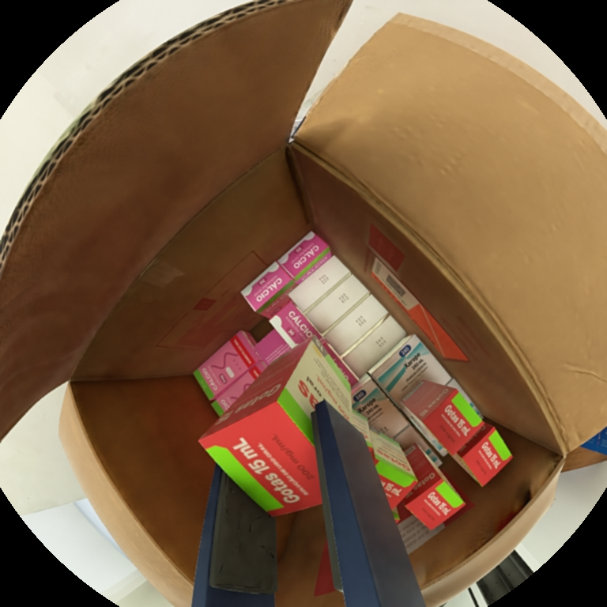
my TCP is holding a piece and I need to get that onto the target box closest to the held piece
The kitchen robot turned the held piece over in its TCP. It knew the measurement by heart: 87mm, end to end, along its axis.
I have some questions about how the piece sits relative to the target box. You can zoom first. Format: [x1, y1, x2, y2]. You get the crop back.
[180, 260, 420, 500]
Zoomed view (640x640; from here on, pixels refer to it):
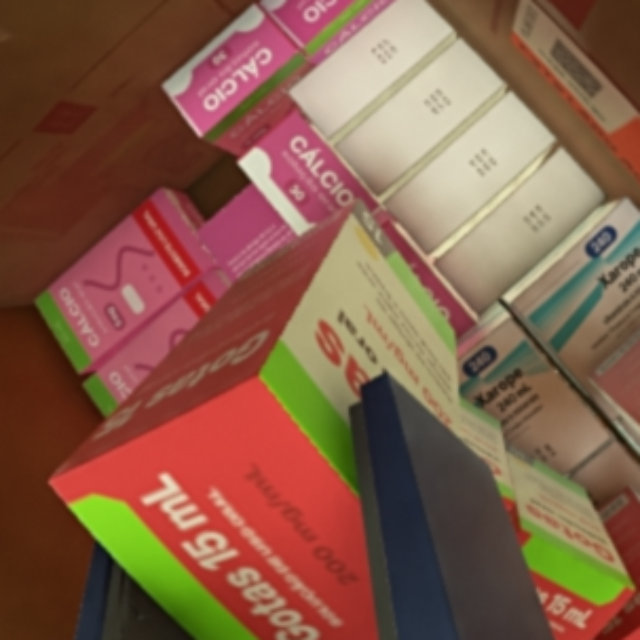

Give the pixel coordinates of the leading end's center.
[348, 303]

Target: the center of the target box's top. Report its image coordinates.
[401, 299]

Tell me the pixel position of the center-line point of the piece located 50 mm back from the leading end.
[310, 409]

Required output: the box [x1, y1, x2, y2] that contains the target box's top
[330, 220, 475, 370]

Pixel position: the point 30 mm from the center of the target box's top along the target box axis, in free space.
[393, 304]

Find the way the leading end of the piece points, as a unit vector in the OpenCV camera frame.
[0.15, -0.07, 0.99]

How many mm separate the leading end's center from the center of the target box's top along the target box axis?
Unclear from nearly end-on: about 99 to 127 mm. A side view would help.

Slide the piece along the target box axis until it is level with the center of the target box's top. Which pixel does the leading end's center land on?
[398, 285]

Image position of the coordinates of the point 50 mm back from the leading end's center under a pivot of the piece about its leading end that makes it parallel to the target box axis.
[293, 321]

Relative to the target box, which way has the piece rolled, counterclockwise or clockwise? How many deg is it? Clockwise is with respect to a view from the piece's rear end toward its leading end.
clockwise, 7°

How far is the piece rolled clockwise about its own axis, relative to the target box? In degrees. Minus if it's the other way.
7

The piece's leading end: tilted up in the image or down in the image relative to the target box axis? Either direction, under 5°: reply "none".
up

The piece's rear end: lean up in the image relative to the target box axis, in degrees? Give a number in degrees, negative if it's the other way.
-17

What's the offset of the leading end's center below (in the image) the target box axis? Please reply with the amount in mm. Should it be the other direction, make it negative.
-5.5

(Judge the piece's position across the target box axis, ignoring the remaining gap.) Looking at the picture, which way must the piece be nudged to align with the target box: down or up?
Down

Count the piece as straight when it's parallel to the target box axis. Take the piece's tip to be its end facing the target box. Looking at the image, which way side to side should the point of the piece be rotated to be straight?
Right

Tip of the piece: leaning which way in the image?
Left

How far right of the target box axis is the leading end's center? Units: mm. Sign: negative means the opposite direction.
-1.1
